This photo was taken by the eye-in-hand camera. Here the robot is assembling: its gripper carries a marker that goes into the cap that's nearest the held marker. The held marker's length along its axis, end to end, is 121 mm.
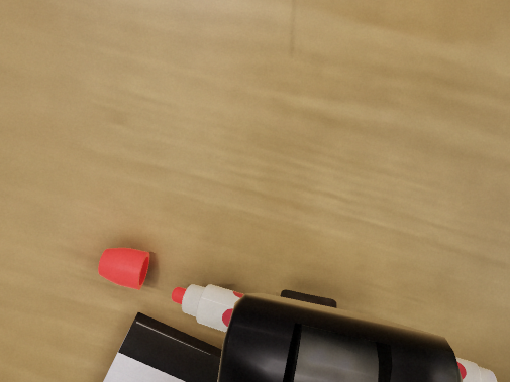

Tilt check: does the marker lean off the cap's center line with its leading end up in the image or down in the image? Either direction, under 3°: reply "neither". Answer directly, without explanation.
Up
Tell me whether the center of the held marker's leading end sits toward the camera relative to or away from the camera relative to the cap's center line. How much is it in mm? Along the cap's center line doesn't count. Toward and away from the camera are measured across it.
Can't tell exactly from this view: probably between 6.0 mm toward and 5.0 mm away. A closer look or another angle would help.
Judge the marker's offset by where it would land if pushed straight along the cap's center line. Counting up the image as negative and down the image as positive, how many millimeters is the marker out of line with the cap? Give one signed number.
+6.8 mm
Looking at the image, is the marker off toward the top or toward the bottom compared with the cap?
It's off toward the bottom of the image.
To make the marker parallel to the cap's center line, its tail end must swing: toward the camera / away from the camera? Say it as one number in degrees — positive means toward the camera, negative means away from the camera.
-17.6
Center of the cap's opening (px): x=143, y=271
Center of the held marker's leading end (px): x=173, y=293
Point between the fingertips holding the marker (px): x=304, y=322
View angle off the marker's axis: 67.1°
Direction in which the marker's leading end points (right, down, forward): [-0.92, -0.22, 0.31]
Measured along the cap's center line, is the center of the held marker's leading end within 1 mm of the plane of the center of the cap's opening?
No
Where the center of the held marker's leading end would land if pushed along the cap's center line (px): x=138, y=285
